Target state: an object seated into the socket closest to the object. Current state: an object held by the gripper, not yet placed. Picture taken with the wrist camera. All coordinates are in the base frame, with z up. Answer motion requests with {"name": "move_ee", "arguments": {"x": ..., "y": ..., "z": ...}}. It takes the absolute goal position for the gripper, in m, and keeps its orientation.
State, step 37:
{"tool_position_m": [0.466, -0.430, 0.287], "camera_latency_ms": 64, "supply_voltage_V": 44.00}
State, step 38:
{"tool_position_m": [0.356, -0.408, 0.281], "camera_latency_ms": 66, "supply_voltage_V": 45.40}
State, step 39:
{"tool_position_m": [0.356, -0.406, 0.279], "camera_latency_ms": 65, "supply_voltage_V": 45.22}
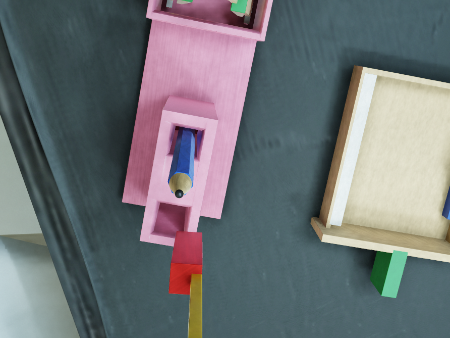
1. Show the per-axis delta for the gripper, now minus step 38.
[0.000, 0.002, -0.002]

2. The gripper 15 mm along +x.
{"name": "move_ee", "arguments": {"x": 0.371, "y": -0.406, "z": 0.279}}
